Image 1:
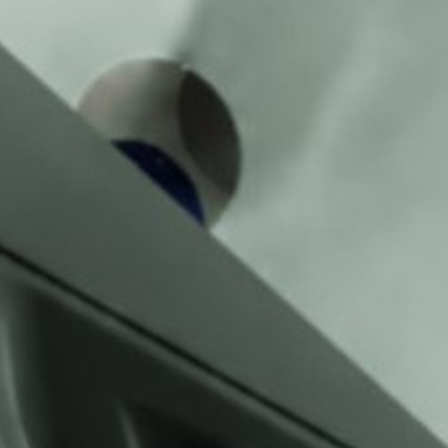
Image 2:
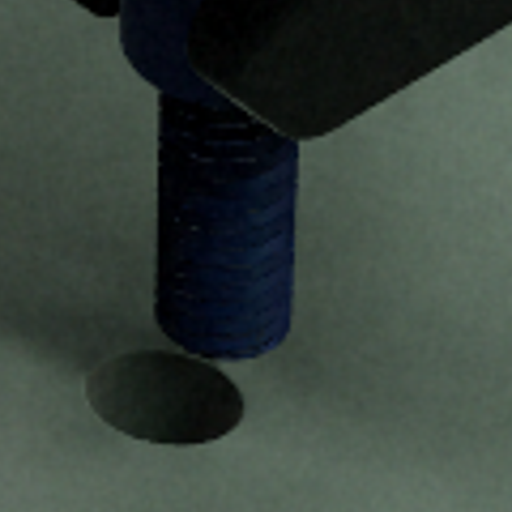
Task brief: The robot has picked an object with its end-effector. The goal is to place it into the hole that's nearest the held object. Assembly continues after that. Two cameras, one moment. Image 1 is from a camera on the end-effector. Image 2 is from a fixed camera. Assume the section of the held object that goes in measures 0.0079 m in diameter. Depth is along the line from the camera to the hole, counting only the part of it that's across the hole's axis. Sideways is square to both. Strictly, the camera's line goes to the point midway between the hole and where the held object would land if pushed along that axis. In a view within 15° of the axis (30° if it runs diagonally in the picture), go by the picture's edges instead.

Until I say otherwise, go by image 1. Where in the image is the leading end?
(132,224)

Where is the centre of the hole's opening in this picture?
(153,150)

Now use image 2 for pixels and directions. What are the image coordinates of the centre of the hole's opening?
(164,395)

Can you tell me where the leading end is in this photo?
(222,319)

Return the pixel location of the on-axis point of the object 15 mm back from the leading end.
(229,114)

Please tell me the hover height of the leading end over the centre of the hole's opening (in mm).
5.1 mm

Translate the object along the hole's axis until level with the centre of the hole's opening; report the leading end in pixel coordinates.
(211,392)

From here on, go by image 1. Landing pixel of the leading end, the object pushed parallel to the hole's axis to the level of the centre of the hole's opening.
(174,207)

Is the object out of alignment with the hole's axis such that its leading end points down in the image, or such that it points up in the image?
Down

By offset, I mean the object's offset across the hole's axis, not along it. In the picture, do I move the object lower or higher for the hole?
Move it higher in the picture.

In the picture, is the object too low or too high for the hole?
It's too low in the picture.

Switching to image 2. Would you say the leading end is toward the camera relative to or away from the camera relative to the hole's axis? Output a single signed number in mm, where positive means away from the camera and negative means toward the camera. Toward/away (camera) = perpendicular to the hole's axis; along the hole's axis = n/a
+1.2

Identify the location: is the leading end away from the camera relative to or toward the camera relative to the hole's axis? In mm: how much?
Away, 1.2 mm
